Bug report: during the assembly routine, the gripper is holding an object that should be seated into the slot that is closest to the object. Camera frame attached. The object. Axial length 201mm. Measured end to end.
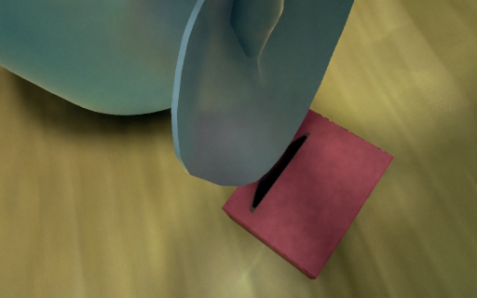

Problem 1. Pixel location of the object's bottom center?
(279,156)
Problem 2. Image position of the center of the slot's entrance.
(276,167)
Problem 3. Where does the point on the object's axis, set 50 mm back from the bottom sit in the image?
(266,86)
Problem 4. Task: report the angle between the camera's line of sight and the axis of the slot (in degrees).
18 deg
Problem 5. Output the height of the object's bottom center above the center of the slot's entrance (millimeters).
10.0 mm
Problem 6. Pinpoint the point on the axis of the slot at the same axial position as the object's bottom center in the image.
(275,160)
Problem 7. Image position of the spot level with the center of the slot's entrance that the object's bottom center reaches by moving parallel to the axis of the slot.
(279,164)
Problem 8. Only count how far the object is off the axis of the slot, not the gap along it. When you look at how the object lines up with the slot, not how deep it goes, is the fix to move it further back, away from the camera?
No
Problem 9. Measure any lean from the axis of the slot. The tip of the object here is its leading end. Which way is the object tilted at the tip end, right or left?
Right
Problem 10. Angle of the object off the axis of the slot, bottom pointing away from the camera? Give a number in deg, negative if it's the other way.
-4
